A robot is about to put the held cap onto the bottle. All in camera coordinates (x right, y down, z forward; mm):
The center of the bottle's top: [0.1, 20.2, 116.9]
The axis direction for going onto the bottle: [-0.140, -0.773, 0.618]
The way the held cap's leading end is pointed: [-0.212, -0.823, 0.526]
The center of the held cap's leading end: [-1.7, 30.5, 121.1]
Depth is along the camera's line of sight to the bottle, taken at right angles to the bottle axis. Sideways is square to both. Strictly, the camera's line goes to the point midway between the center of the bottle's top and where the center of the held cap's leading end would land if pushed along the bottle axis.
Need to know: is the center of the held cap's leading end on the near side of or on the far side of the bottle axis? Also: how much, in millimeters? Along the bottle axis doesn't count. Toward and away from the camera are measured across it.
far side, 10 mm
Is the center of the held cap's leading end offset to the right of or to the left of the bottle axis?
left
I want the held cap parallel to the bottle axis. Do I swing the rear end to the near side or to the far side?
near side
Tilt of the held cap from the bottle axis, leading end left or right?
left
